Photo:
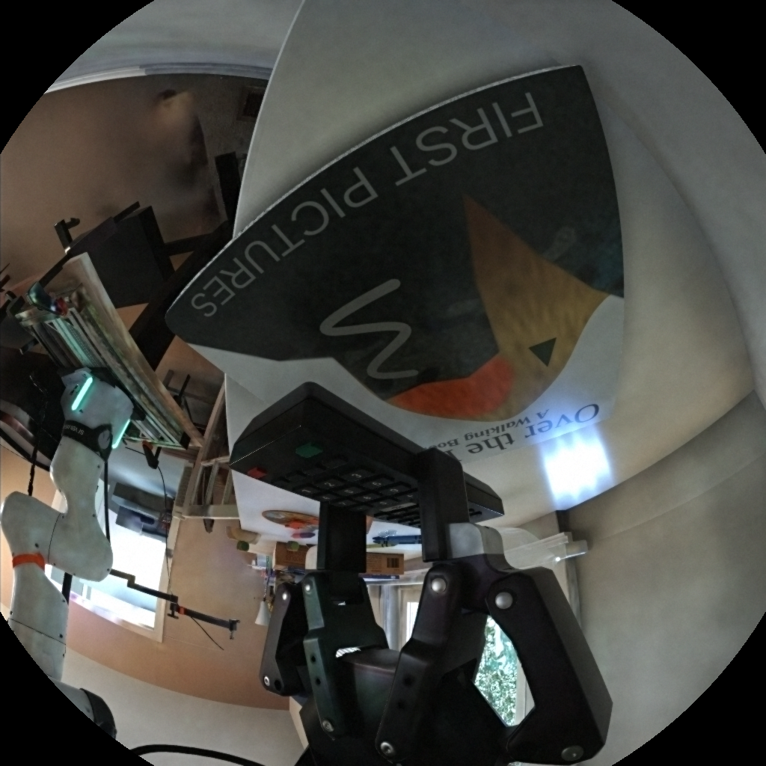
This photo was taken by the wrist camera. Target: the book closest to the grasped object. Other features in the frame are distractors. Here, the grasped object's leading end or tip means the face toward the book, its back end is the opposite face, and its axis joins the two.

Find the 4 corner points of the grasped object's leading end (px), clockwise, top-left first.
[249, 418], [310, 375], [491, 484], [437, 500]
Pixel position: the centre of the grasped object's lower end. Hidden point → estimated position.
[397, 463]
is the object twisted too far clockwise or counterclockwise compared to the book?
counterclockwise
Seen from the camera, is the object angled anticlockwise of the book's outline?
Yes
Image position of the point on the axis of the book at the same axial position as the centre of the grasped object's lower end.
[454, 433]
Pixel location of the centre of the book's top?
[446, 378]
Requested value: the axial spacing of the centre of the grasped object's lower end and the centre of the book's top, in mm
26.0 mm
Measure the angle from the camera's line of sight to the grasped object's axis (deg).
66°
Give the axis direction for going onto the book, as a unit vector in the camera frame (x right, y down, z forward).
[0.01, -0.78, 0.63]
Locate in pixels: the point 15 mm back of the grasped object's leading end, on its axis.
[399, 496]
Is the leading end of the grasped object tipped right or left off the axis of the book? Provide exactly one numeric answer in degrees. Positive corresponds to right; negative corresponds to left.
-1
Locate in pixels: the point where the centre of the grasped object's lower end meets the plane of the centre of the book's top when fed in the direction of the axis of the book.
[396, 413]
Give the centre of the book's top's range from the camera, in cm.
12.8 cm
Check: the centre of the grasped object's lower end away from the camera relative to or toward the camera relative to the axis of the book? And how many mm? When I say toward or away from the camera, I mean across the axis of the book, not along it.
Away, 23.0 mm
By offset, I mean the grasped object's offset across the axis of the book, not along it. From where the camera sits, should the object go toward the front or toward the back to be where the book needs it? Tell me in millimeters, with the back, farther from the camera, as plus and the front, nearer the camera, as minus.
-23.0 mm
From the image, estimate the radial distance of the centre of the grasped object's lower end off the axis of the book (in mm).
32.6 mm
